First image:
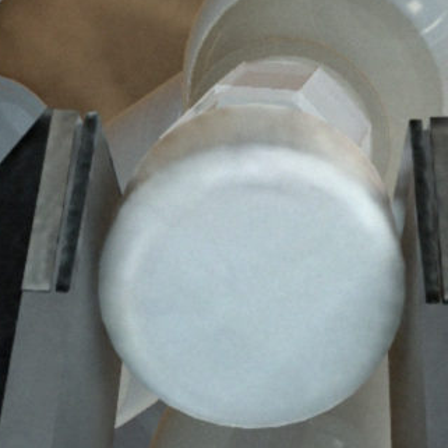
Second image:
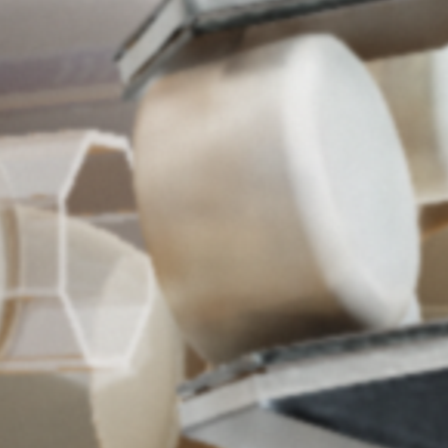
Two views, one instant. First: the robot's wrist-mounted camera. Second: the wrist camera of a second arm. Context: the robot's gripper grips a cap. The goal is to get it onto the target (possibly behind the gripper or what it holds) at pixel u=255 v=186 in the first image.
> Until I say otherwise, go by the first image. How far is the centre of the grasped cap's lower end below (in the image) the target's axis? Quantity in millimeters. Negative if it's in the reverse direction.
3.1

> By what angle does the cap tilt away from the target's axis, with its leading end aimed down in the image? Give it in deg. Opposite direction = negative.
1.2

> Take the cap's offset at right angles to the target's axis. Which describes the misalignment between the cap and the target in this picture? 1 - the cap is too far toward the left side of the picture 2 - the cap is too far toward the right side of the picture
2

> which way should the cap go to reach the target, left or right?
left

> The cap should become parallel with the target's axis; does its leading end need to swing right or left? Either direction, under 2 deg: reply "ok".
Right
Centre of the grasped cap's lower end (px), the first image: (256, 236)
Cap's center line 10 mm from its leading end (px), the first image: (252, 270)
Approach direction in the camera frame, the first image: [0.23, -0.36, 0.90]
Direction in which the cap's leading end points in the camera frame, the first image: [0.03, -0.35, 0.94]
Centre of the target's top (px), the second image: (108, 250)
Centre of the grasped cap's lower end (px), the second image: (199, 226)
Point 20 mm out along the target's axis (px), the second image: (294, 238)
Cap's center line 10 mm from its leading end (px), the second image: (291, 200)
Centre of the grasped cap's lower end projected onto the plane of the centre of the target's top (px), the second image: (119, 231)
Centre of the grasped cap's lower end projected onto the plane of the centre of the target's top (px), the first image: (272, 210)

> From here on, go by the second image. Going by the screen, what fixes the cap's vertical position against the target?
Bring it lower

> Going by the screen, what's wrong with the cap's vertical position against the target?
It's high
